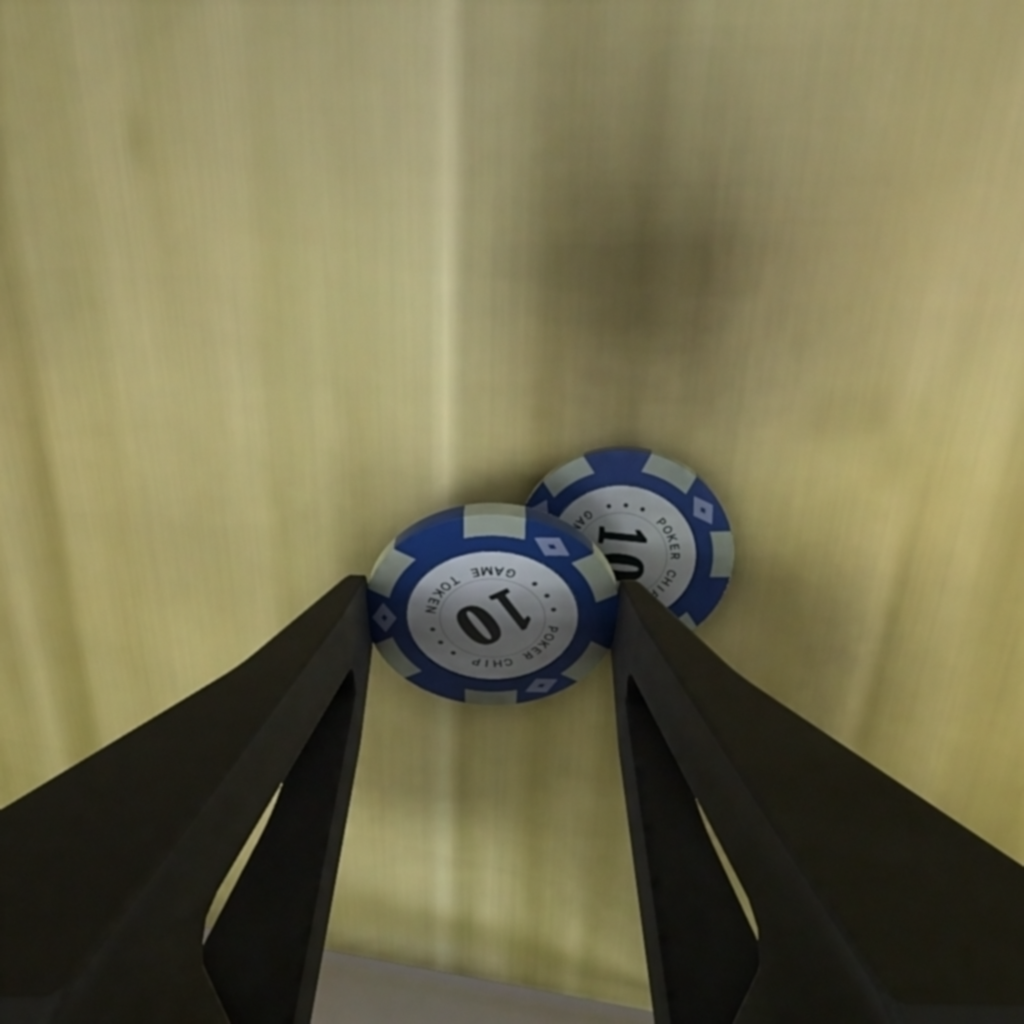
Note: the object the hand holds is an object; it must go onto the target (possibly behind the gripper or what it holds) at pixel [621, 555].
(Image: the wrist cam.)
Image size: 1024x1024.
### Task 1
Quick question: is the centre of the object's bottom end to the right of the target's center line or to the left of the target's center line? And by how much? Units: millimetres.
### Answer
left, 18.8 mm
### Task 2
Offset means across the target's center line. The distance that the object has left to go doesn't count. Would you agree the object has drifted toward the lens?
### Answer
No
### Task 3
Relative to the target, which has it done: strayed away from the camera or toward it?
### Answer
away
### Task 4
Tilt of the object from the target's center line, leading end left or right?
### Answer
left
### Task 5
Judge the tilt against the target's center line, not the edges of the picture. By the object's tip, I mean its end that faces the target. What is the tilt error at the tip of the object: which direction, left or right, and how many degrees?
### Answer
Left, 13°
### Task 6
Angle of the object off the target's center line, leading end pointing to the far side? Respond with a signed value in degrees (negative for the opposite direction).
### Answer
-12
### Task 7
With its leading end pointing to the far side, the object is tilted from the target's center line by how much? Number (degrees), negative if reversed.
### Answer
-12
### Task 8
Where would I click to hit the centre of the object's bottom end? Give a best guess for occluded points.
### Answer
(492,606)
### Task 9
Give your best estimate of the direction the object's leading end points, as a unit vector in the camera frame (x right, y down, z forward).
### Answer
[0.00, -0.56, 0.83]
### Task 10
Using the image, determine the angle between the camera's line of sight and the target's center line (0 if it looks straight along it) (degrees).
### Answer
23 deg
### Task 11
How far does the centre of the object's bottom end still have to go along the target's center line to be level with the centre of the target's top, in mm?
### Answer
22.5 mm
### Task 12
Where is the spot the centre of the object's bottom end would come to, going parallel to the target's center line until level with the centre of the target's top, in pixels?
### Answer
(517,553)
